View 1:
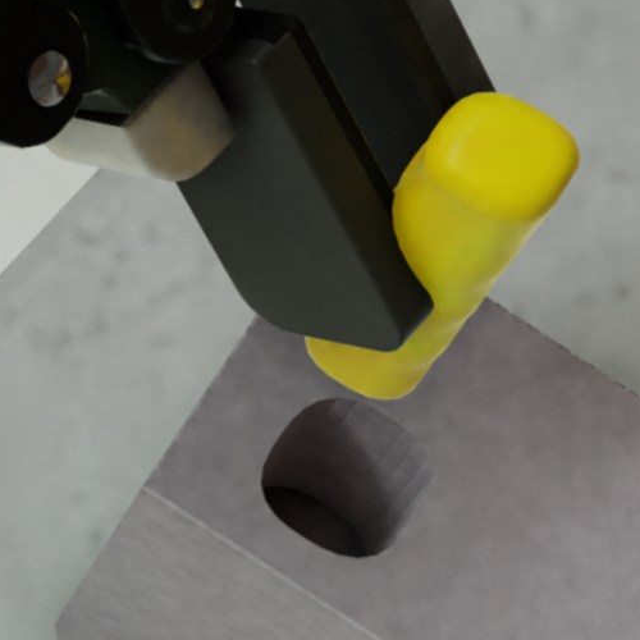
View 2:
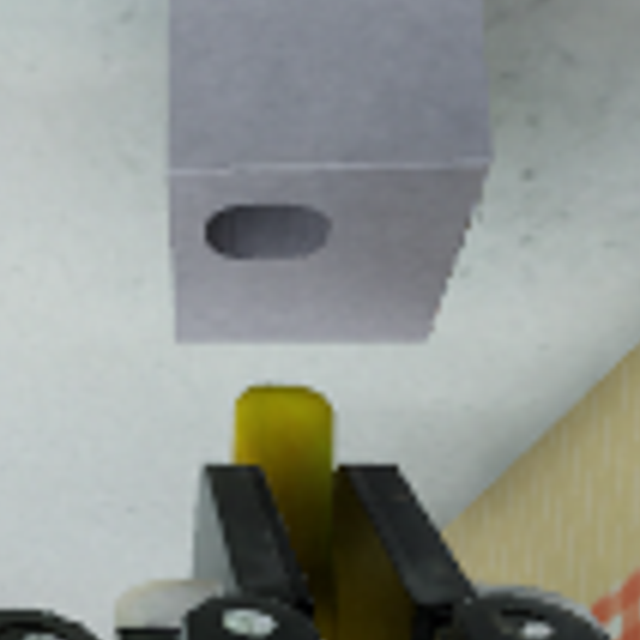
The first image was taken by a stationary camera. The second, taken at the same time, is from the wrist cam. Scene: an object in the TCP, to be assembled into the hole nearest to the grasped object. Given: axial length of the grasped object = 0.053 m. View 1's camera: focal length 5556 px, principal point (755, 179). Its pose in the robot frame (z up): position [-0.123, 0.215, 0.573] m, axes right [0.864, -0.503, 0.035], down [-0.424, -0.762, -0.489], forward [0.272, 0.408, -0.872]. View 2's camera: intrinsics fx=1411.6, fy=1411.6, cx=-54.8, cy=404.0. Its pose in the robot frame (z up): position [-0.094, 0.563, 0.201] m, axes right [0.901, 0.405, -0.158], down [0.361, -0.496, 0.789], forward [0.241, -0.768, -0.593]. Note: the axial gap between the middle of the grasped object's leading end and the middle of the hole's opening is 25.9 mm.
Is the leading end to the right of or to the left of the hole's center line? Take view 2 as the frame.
Right
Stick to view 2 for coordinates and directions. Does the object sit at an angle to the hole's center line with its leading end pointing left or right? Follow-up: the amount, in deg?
1° right
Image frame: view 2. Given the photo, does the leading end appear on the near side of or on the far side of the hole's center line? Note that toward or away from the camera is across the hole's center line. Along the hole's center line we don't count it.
Near side
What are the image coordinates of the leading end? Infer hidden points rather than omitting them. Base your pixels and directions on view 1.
(369, 344)
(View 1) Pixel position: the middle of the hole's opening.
(347, 478)
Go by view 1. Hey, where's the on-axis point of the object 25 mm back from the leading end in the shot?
(432, 254)
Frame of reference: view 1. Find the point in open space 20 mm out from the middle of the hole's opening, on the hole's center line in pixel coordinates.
(397, 410)
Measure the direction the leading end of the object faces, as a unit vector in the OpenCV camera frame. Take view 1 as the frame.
[-0.30, 0.37, 0.88]
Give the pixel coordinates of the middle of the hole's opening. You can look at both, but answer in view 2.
(266, 233)
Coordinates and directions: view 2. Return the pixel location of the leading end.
(283, 393)
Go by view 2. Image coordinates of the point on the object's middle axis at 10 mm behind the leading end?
(283, 469)
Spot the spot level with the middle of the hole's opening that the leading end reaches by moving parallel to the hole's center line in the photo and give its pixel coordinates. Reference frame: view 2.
(280, 211)
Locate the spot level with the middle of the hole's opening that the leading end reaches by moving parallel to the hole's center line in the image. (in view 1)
(306, 434)
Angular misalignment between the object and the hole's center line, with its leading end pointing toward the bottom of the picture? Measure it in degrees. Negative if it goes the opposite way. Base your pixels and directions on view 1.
-1
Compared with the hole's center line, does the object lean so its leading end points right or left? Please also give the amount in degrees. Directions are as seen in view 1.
0°
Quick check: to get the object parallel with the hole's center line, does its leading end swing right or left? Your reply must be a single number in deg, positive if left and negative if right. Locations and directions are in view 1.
0
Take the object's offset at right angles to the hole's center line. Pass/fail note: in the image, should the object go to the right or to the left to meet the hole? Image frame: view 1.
To the right
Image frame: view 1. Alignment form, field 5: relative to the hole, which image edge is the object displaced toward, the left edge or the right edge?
Left edge
